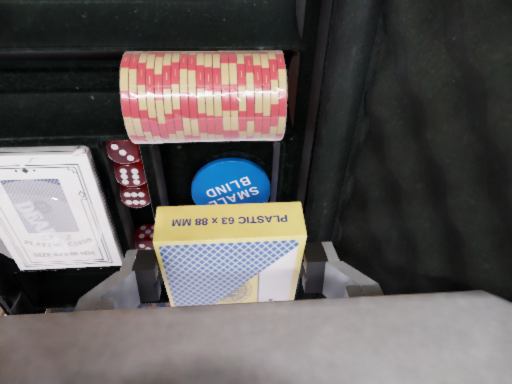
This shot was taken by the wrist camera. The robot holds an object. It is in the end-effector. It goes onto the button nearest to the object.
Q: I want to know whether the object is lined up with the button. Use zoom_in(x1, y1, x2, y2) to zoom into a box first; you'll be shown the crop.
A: zoom_in(150, 90, 390, 330)
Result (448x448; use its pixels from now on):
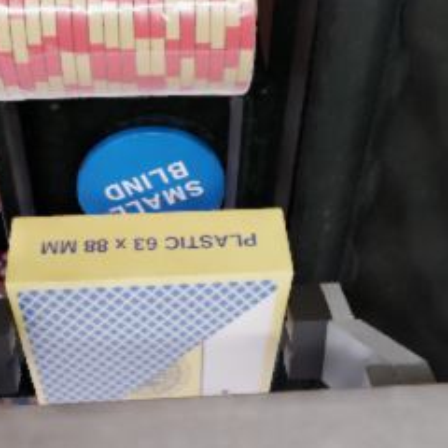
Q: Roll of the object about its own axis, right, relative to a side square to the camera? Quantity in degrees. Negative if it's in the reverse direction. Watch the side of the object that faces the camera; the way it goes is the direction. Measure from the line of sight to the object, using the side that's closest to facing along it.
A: 0
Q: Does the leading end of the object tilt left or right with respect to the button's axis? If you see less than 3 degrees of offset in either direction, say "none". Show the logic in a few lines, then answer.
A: Leading end at (152, 313)
10 mm back along its center line: (153, 344)
If it were straight, that would be at (154, 342)
The difference has a component of 0.2 px left
At about 3.62 px/mm, that's 0.2 / 3.62 = 0.1 mm
Its back end leans asin(0.1 / 10) = 1° that way, so its leading end points right
So: none
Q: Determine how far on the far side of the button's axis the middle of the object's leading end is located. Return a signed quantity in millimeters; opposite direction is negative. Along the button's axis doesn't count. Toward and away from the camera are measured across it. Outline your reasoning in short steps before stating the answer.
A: Leading end at (152, 313), button at (151, 191)
Gap along the axis ≈ 47.3 mm
Pushed straight on, it lands at (148, 201)
Its miss has a component of 9.2 px away from the camera
Scale that way ≈ 2.22 px/mm
Offset = 9.2 / 2.22 = 4.1 mm
So: 4.1
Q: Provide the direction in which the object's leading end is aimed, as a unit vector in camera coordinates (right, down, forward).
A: [-0.07, -0.74, 0.67]
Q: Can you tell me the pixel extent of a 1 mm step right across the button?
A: 3.0
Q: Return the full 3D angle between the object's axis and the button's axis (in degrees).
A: 6 degrees
